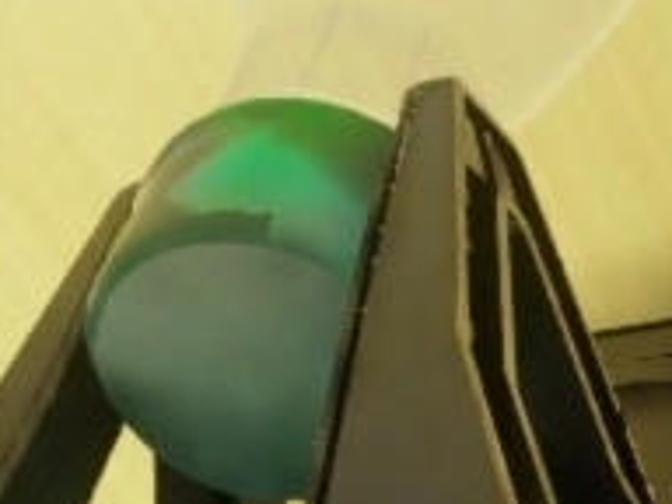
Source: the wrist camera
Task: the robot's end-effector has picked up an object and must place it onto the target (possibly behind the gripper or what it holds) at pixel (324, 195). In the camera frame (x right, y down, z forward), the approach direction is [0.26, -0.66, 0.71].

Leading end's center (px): [305, 250]
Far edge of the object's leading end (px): [256, 372]
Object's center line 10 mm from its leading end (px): [279, 316]
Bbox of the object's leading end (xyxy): [138, 97, 480, 386]
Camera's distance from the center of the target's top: 14.7 cm
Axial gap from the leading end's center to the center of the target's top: 5 mm
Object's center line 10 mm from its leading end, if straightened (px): [274, 328]
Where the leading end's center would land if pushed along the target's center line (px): [320, 213]

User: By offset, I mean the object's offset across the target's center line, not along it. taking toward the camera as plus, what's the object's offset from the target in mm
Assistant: -2 mm

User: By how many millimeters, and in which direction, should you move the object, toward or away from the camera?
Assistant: 2 mm toward the camera

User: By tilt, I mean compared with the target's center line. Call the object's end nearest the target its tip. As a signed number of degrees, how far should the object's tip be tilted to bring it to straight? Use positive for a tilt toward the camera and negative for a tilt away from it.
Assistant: +8.7°

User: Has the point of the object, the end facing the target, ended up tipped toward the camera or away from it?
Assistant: Away from it
